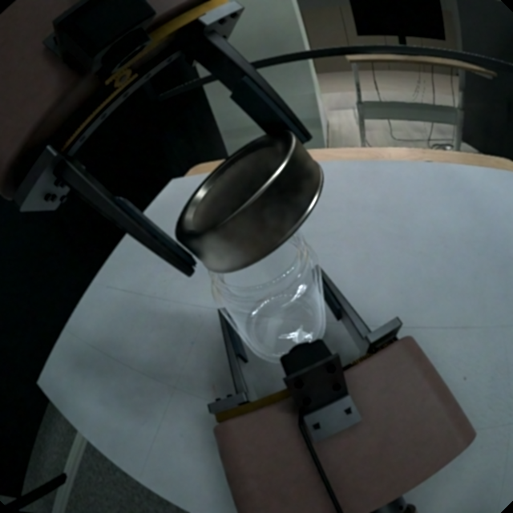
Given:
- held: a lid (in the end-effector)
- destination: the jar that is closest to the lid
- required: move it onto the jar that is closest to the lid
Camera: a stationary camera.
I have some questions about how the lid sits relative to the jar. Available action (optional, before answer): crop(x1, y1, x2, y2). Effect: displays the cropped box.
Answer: crop(120, 70, 430, 380)
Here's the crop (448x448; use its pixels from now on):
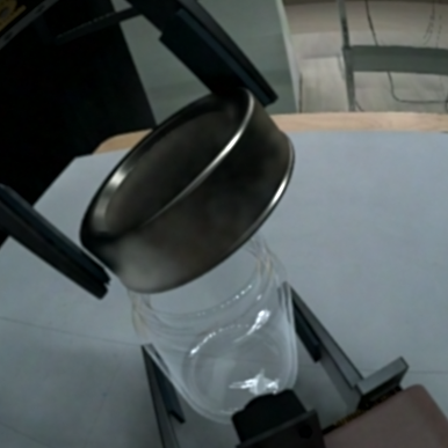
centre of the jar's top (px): x=193, y=258
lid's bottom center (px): x=196, y=201
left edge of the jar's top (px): x=124, y=284
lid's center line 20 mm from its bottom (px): x=157, y=159
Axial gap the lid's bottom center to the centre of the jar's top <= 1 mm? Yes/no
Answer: no
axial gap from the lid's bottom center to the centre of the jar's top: 31.8 mm
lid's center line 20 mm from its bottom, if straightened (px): x=178, y=150
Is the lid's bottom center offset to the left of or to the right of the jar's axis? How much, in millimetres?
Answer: right, 8.7 mm
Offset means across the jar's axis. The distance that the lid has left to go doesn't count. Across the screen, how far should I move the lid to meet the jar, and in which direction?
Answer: 8.7 mm to the left
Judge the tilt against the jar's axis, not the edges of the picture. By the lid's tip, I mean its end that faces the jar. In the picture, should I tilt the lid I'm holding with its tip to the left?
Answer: Yes
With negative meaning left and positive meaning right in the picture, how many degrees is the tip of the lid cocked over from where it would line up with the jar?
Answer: 21.0°
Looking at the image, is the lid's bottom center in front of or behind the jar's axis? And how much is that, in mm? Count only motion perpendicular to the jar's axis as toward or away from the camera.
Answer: in front, 8.7 mm
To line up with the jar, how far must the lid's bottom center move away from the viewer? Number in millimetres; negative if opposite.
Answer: 8.7
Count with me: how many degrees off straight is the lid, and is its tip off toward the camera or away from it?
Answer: 7.0 degrees, toward the camera.
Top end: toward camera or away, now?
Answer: away
